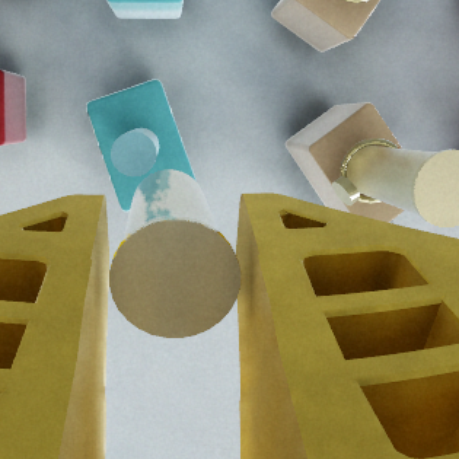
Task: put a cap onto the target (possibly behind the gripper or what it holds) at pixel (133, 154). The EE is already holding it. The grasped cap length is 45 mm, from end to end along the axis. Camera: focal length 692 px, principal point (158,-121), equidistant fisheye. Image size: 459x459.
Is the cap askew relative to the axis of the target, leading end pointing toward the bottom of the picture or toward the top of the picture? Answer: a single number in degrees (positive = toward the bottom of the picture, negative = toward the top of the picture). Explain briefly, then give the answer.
Leading end at (168,203)
30 mm back along its center line: (172,247)
If it were straight, that would be at (169,232)
The difference has a component of 15.5 px toward the bottom of the picture
At about 7.18 px/mm, that's 15.5 / 7.18 = 2.2 mm
Its rear end leans asin(2.2 / 30) = 4° that way, so its leading end points toward the top of the picture
Answer: -4

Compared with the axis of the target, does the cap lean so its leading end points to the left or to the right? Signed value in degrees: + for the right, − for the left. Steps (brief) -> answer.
Leading end at (168,203)
30 mm back along its center line: (172,247)
If it were straight, that would be at (169,232)
The difference has a component of 3.3 px to the right
At about 7.64 px/mm, that's 3.3 / 7.64 = 0.4 mm
Its rear end leans asin(0.4 / 30) = 1° that way, so its leading end points to the left
Answer: -1

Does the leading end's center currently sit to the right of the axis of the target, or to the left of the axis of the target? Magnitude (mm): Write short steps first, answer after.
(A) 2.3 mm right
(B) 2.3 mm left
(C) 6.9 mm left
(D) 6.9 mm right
Leading end at (168,203), target at (133,154)
Gap along the axis ≈ 18.8 mm
Pushed straight on, it lands at (168,192)
Its miss has a component of 34.7 px to the right
Scale that way ≈ 5.0 px/mm
Offset = 34.7 / 5.0 = 6.9 mm
Answer: D

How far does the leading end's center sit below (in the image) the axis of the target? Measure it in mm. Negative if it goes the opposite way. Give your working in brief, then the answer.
Leading end at (168,203), target at (133,154)
Gap along the axis ≈ 18.8 mm
Pushed straight on, it lands at (168,192)
Its miss has a component of 37.7 px toward the bottom of the picture
Scale that way ≈ 4.84 px/mm
Offset = 37.7 / 4.84 = 7.8 mm
Answer: +7.8
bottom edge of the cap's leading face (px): (168,237)
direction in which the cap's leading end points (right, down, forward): [0.00, 0.26, 0.96]
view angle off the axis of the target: 4°
